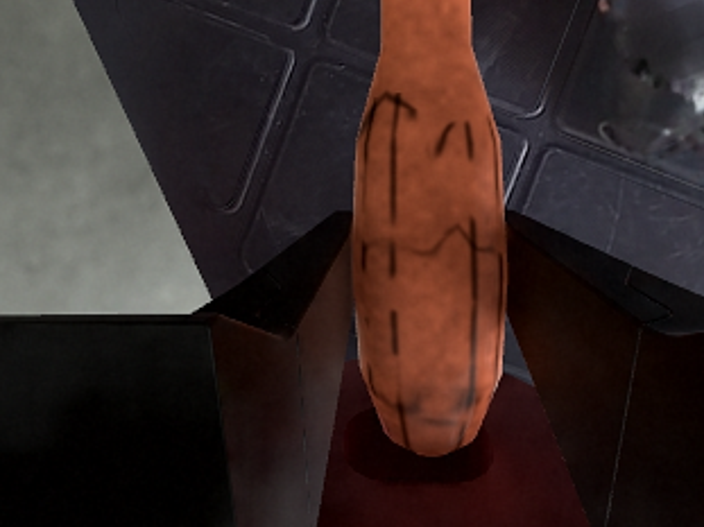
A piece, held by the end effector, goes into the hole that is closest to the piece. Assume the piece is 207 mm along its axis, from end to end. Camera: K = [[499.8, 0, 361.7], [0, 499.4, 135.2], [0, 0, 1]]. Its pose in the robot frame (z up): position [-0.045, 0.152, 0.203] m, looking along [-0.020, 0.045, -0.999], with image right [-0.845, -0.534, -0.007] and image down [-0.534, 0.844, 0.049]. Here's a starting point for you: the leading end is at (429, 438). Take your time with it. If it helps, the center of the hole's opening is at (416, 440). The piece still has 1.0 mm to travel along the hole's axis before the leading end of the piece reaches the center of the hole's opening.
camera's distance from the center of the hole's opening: 12.7 cm
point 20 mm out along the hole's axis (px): (416, 349)
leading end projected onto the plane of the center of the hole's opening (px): (429, 442)
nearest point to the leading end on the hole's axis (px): (416, 435)
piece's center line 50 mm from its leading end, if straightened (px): (428, 207)
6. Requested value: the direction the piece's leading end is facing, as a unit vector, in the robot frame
[-0.55, 0.83, -0.06]
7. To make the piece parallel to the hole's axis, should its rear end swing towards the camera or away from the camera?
away
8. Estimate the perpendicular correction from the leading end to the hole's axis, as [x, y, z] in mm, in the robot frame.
[2.2, 1.5, -0.9]
